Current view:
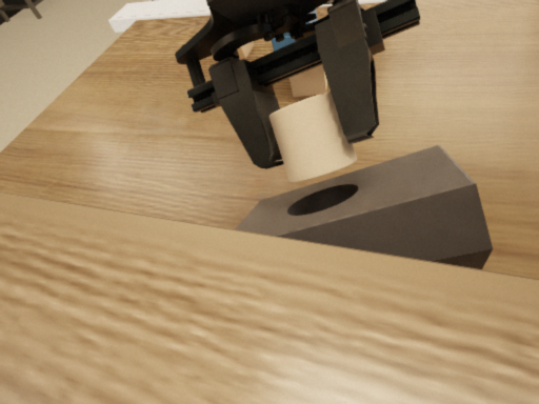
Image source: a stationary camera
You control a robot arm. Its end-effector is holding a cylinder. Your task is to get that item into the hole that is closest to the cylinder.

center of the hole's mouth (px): [321, 199]
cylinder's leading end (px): [322, 171]
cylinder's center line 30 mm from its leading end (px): [301, 104]
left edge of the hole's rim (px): [287, 211]
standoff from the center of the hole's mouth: 12 mm
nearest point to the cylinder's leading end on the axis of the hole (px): [313, 175]
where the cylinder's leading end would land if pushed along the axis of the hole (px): [331, 195]
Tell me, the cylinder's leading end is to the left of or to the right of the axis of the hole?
right
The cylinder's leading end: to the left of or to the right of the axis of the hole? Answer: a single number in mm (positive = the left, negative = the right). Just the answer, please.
-5
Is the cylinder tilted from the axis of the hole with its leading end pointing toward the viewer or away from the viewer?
toward
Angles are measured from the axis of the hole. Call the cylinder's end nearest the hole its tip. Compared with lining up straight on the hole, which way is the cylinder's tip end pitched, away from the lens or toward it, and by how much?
Toward the lens, 4°
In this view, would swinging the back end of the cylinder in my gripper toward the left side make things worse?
No
